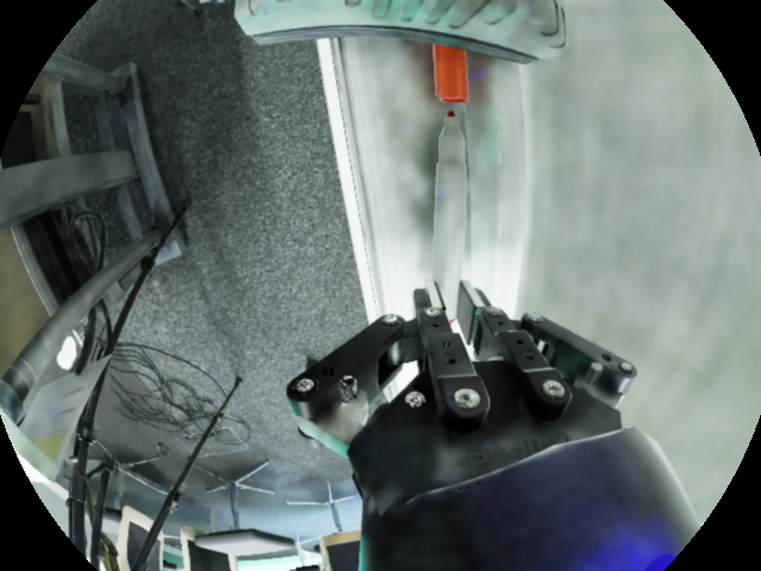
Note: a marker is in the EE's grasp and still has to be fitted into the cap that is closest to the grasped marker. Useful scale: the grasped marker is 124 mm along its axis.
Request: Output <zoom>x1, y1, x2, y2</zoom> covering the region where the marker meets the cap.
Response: <zoom>400, 60, 520, 180</zoom>
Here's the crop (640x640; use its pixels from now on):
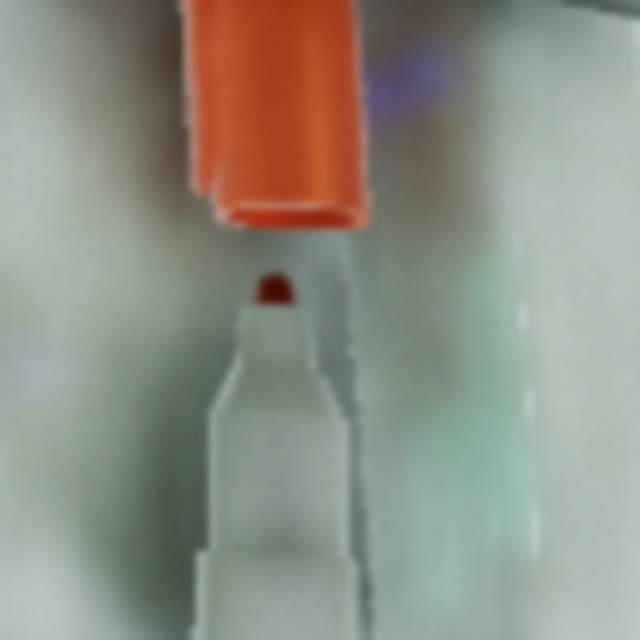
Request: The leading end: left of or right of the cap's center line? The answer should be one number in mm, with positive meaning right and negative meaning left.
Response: -1.9
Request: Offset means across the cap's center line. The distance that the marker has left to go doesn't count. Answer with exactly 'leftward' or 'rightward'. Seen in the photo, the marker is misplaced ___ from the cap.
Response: leftward
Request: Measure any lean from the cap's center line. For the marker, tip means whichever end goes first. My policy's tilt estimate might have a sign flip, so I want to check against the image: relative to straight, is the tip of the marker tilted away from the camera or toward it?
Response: The tip is tilted away from the camera.
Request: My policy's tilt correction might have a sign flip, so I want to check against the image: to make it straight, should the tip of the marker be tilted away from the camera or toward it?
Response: The tip should be tilted toward the camera.
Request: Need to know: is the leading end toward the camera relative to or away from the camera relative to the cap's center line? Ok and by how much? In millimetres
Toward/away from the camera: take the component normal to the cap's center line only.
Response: Unclear from this view: probably between 6.0 mm toward and 11.0 mm away. I'd look again from closer, or from another side.
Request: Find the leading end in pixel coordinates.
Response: [274, 275]
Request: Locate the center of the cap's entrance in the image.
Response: [291, 217]
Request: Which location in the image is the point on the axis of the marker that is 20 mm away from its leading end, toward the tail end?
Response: [277, 461]
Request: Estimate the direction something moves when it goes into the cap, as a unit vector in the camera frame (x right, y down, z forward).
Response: [-0.04, -0.88, -0.47]
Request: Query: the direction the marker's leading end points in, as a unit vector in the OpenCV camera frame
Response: [-0.01, -0.94, -0.35]
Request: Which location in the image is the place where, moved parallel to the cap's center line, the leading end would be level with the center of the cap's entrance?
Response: [272, 212]
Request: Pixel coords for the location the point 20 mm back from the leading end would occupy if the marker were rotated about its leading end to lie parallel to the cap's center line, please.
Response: [278, 463]
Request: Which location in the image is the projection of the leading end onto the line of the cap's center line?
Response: [293, 279]
